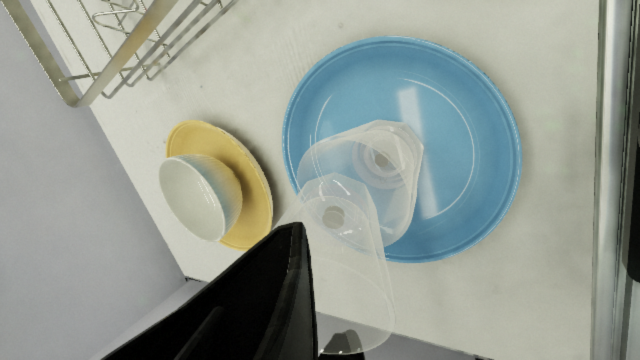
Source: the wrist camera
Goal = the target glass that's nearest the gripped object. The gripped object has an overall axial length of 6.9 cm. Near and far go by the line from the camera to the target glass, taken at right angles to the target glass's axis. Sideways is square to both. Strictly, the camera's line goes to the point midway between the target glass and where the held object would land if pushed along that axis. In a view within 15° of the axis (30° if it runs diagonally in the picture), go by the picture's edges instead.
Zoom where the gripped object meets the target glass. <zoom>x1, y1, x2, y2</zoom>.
<zoom>210, 50, 500, 340</zoom>
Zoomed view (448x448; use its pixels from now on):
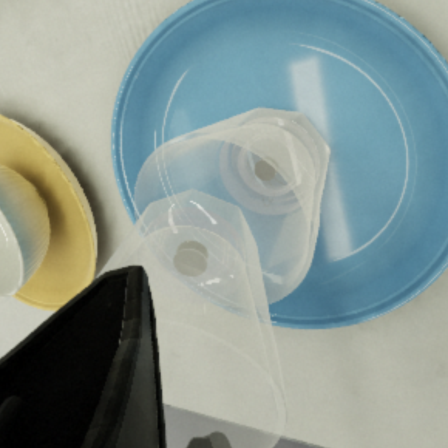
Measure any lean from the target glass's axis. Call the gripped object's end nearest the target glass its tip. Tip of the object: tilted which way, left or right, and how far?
17.5° to the left
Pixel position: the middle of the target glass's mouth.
(213, 227)
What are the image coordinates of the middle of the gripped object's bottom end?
(195, 239)
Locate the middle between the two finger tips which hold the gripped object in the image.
(137, 383)
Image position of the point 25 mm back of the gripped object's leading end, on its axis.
(185, 283)
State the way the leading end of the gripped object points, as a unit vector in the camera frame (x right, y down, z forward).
[0.19, -0.52, 0.84]
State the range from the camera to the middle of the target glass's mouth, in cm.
17.4 cm
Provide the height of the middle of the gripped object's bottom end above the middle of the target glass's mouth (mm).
15.3
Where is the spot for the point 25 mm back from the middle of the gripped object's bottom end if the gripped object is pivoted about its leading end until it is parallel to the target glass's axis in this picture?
(162, 275)
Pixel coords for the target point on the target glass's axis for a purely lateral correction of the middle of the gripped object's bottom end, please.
(197, 245)
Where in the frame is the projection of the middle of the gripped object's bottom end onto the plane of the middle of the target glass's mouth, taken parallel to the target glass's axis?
(211, 222)
